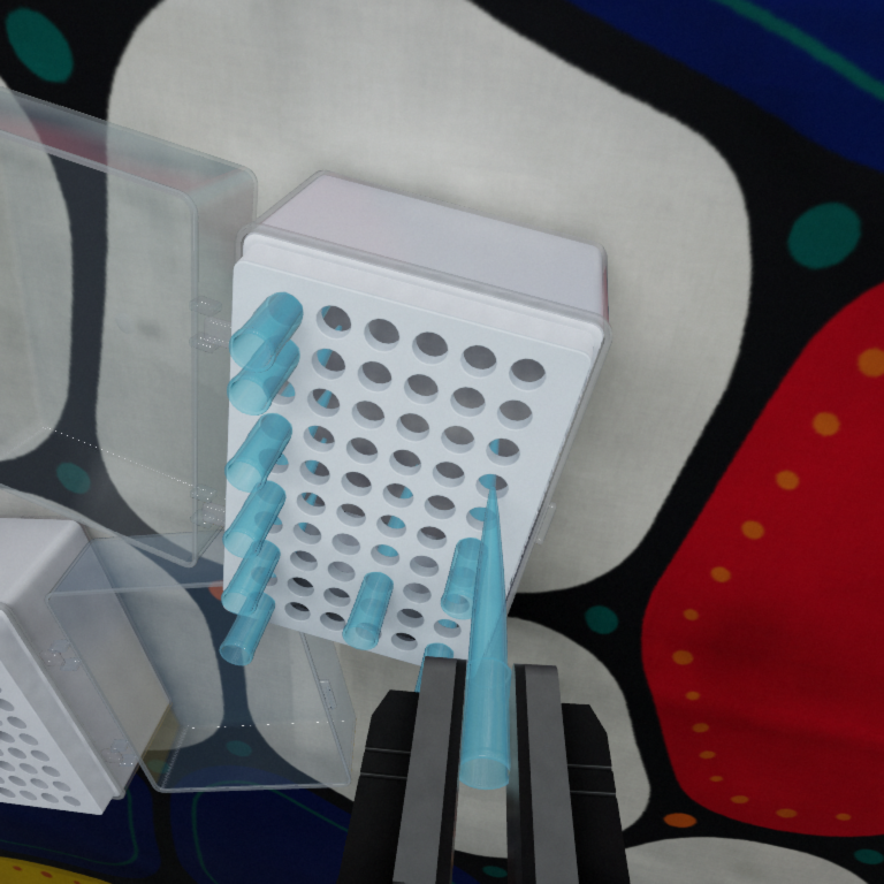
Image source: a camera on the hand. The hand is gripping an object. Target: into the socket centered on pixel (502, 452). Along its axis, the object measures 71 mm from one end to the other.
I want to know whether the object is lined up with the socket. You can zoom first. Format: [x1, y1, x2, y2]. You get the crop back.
[420, 400, 600, 580]
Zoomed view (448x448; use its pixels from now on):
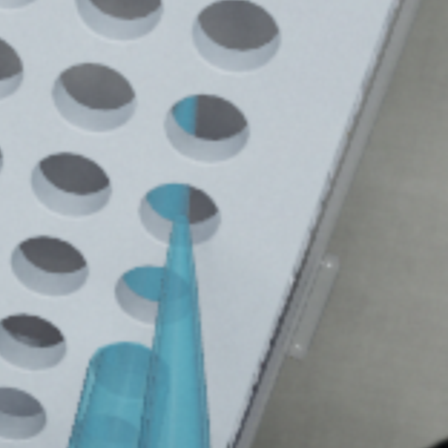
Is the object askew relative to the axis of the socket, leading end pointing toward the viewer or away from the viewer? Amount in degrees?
1° away
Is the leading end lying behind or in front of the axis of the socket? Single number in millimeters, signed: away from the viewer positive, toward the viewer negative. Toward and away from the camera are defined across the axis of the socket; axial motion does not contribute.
9.6
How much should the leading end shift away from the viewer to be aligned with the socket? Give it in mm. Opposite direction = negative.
-9.6
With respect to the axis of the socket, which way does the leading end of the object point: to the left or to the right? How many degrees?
6° left
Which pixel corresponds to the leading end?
x=181, y=221
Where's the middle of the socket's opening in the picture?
x=206, y=130
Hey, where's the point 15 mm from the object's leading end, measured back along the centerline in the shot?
x=178, y=328
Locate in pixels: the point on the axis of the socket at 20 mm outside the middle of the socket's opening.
x=177, y=271
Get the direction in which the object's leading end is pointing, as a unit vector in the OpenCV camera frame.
[0.07, -0.57, 0.82]
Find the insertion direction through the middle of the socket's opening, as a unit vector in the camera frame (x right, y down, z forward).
[0.18, -0.57, 0.80]
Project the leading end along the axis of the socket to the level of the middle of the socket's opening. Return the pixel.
x=183, y=210
